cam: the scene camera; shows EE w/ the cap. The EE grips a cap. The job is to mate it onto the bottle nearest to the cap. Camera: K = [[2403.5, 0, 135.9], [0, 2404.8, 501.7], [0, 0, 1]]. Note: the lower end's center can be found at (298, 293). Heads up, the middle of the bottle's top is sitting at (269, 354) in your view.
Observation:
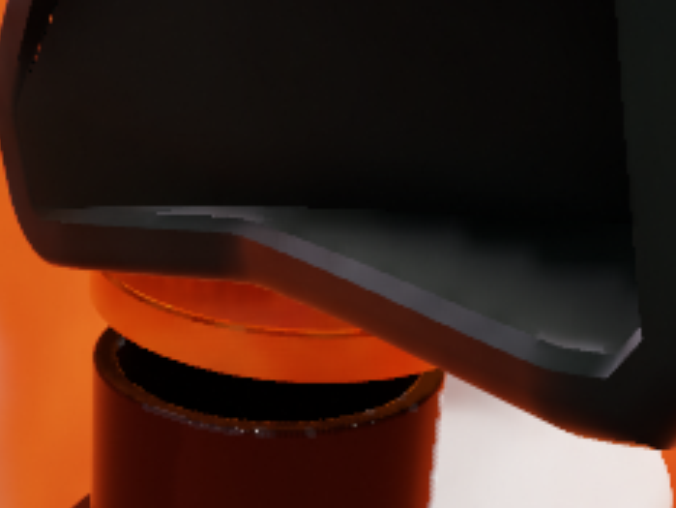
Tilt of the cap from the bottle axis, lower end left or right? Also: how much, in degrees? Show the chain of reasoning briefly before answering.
Lower end at (298, 293)
10 mm back along its center line: (307, 157)
If it were straight, that would be at (305, 156)
The difference has a component of 1.3 px right
At about 14.88 px/mm, that's 1.3 / 14.88 = 0.1 mm
Its tail end leans asin(0.1 / 10) = 1° that way, so its lower end points left
Answer: left, 1°
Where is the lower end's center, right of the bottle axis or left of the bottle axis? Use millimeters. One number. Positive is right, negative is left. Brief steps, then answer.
Lower end at (298, 293), bottle at (269, 354)
Gap along the axis ≈ 2.2 mm
Pushed straight on, it lands at (296, 322)
Its miss has a component of 26.2 px right
Scale that way ≈ 14.58 px/mm
Offset = 26.2 / 14.58 = 1.8 mm
Answer: 1.8
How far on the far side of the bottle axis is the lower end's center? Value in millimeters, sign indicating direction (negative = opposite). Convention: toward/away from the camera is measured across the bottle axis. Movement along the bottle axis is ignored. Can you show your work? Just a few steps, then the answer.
Lower end at (298, 293), bottle at (269, 354)
Gap along the axis ≈ 2.2 mm
Pushed straight on, it lands at (296, 322)
Its miss has a component of 33.5 px away from the camera
Scale that way ≈ 5.87 px/mm
Offset = 33.5 / 5.87 = 5.7 mm
Answer: 5.7
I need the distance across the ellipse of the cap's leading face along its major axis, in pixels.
421 px
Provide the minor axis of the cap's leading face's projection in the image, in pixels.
169 px
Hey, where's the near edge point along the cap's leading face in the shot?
(294, 384)
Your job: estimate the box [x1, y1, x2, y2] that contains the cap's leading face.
[90, 215, 509, 385]
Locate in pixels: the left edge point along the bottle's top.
(91, 346)
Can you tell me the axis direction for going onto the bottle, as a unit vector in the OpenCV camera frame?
[-0.02, 0.89, 0.47]
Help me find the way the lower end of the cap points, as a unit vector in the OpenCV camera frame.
[-0.03, 0.88, 0.48]
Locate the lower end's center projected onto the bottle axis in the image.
(270, 325)
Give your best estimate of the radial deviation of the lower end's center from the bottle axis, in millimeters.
6.0 mm
